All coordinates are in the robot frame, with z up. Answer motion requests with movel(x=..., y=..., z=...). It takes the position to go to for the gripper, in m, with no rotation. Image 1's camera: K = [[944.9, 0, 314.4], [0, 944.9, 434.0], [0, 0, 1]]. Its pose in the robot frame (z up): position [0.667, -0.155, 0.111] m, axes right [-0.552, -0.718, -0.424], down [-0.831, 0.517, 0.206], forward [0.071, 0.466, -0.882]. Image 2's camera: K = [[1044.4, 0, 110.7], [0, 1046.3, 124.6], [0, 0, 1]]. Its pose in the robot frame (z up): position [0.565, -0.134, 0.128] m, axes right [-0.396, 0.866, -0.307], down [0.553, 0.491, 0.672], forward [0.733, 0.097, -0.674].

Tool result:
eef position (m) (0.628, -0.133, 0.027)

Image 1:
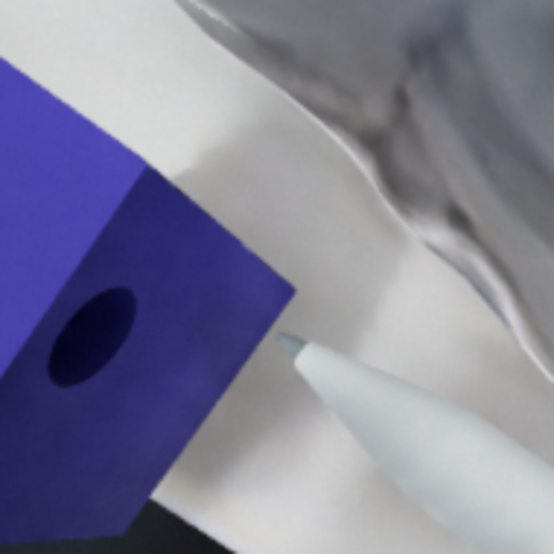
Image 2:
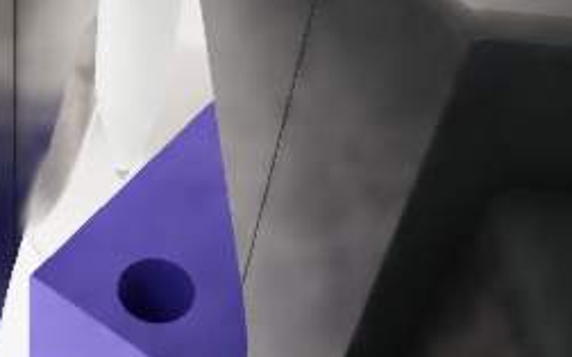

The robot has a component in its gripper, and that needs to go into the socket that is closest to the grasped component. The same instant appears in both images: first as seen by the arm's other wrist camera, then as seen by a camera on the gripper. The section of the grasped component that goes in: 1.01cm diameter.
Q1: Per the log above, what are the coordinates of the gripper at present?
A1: (0.628, -0.133, 0.027)
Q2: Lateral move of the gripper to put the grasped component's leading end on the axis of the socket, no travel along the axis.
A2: movel(x=0.625, y=-0.125, z=0.035)
